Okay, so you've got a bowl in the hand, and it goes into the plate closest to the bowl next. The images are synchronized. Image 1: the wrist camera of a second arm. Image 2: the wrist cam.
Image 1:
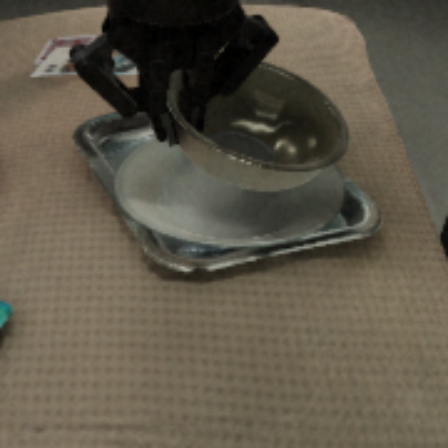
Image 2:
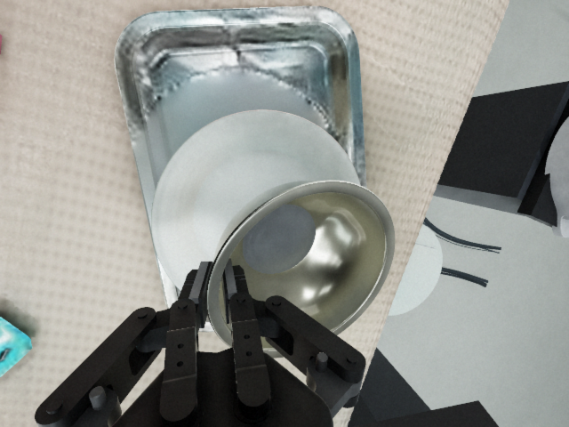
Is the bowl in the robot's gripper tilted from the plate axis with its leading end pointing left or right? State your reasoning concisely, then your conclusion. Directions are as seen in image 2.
Leading end at (280, 239)
50 mm back along its center line: (309, 276)
If it were straight, that would be at (298, 262)
The difference has a component of 11.7 px right
At about 1.47 px/mm, that's 11.7 / 1.47 = 8.0 mm
Its tail end leans asin(8.0 / 50) = 9° that way, so its leading end points left
Answer: left
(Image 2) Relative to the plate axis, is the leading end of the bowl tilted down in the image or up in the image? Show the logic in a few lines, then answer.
Leading end at (280, 239)
50 mm back along its center line: (309, 276)
If it were straight, that would be at (298, 262)
The difference has a component of 16.8 px down in the image
At about 1.44 px/mm, that's 16.8 / 1.44 = 11.7 mm
Its tail end leans asin(11.7 / 50) = 14° that way, so its leading end points up in the image
Answer: up
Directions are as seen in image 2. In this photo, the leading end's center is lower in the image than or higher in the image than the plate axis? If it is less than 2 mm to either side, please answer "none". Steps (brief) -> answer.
Leading end at (280, 239), plate at (267, 223)
Gap along the axis ≈ 25.4 mm
Pushed straight in, it lands at (273, 231)
Its miss has a component of 8.8 px down in the image
Scale that way ≈ 1.12 px/mm
Offset = 8.8 / 1.12 = 7.9 mm
Answer: lower
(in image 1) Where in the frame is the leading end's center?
(240, 156)
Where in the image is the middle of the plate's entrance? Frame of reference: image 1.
(230, 177)
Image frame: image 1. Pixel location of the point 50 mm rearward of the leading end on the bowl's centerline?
(258, 110)
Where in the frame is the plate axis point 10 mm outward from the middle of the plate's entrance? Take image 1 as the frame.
(230, 167)
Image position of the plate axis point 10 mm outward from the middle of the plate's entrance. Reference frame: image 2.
(269, 225)
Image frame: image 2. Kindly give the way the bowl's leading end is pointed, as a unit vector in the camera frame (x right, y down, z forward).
[-0.40, -0.42, 0.81]
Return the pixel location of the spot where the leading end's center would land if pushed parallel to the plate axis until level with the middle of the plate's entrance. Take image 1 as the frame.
(239, 181)
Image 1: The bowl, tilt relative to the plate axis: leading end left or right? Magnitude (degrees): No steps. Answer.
left, 13 degrees
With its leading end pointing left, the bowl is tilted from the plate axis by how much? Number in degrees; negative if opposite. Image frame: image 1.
13
